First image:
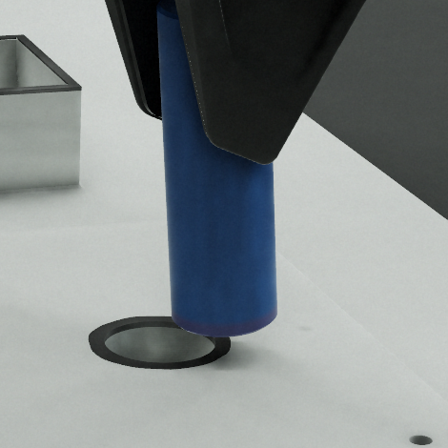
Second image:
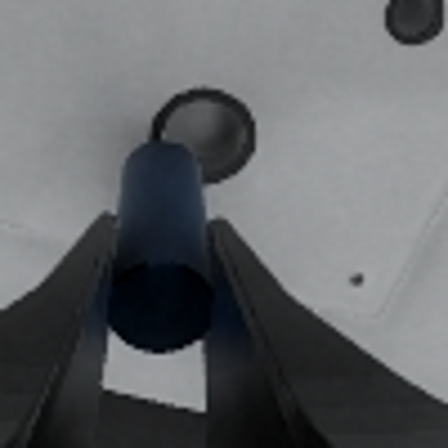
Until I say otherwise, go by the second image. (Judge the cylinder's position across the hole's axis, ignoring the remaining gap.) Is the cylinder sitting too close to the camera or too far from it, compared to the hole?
Too far
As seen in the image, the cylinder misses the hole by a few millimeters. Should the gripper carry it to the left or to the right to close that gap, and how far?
To the right, 8.8 mm
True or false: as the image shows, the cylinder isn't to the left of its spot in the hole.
False
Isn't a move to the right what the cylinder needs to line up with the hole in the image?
Yes
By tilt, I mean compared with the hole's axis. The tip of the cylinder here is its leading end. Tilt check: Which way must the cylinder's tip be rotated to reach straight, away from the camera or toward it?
The tip must be rotated 5° toward the camera.
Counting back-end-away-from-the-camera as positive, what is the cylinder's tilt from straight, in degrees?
-5 degrees
